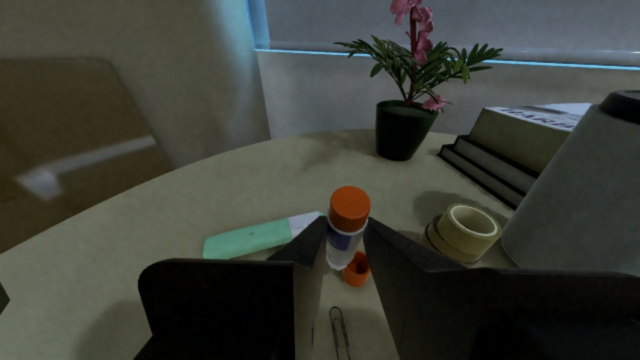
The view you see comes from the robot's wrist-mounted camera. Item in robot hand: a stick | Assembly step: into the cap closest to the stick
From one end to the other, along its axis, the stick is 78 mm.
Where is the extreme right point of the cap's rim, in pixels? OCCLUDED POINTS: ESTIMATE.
[369, 266]

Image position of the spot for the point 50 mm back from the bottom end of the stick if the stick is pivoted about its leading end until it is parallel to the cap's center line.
[344, 212]

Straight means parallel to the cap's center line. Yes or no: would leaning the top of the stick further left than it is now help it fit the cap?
yes

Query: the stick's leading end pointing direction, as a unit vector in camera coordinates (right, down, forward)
[0.00, 0.65, 0.76]

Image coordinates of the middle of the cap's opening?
[357, 262]

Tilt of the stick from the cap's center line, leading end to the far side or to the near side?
far side

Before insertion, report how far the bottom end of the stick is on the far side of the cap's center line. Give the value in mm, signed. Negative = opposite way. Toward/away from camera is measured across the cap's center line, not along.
-5

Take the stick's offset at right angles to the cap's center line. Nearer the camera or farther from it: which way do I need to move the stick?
Farther from it.

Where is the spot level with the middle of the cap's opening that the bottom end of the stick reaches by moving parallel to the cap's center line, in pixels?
[337, 262]

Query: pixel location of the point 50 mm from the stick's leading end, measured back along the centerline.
[344, 229]

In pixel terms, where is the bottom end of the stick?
[337, 258]
